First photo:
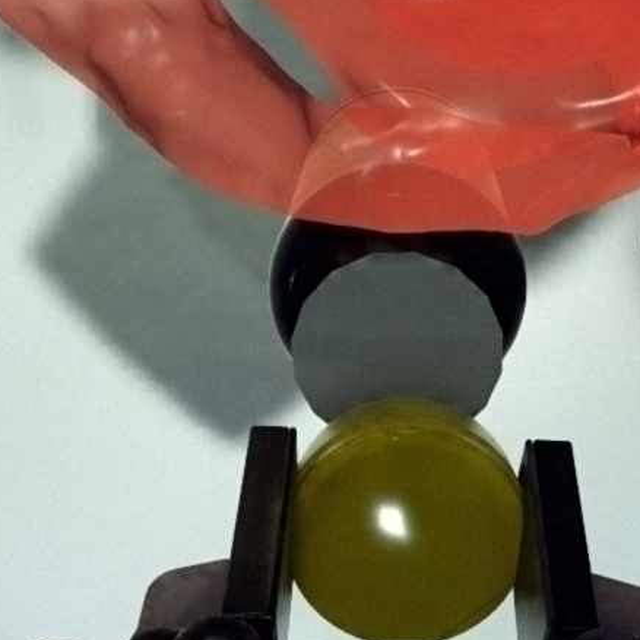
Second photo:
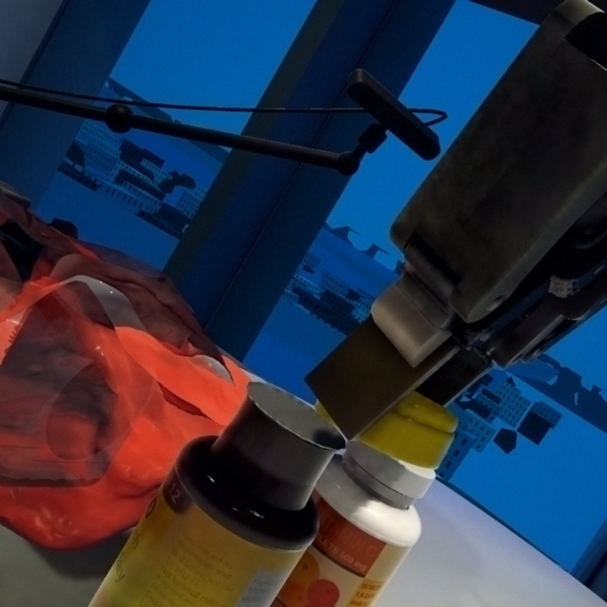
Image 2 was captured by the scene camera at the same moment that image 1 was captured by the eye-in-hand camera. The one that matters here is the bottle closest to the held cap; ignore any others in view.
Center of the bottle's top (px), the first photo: (397, 356)
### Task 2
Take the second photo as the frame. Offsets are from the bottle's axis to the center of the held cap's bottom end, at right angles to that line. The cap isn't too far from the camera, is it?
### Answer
No, it isn't.
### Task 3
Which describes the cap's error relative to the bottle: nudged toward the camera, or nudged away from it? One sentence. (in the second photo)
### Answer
It's nudged toward the camera.
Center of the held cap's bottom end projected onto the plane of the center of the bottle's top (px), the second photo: (358, 461)
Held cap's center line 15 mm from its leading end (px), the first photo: (406, 546)
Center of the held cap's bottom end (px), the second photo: (375, 435)
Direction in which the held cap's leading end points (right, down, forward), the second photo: [-0.42, 0.91, 0.03]
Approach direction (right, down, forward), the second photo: [-0.52, 0.85, 0.11]
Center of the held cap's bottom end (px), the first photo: (403, 506)
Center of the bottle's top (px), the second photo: (296, 414)
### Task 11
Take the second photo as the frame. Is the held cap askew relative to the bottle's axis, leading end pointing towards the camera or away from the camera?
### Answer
Towards
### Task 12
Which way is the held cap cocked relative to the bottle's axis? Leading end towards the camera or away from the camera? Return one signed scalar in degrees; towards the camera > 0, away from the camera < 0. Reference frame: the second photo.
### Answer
4
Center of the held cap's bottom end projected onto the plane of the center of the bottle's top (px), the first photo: (403, 478)
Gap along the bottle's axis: 9.4 mm
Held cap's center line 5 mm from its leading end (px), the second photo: (382, 419)
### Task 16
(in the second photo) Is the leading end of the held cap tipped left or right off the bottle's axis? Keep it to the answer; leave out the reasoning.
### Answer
Right
